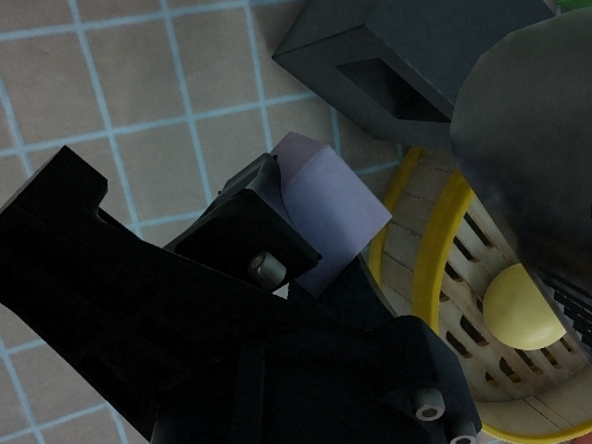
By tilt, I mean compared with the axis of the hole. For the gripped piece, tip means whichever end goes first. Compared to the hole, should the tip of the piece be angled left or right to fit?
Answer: Left.

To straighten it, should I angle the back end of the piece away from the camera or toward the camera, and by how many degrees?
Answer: Away from the camera, 5 degrees

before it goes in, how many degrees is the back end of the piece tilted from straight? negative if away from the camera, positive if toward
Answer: +5°

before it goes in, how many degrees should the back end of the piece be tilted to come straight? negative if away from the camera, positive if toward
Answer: -5°

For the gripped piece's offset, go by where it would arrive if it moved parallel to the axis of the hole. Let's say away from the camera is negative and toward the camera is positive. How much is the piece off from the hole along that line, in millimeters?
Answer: +11 mm

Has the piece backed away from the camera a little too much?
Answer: No
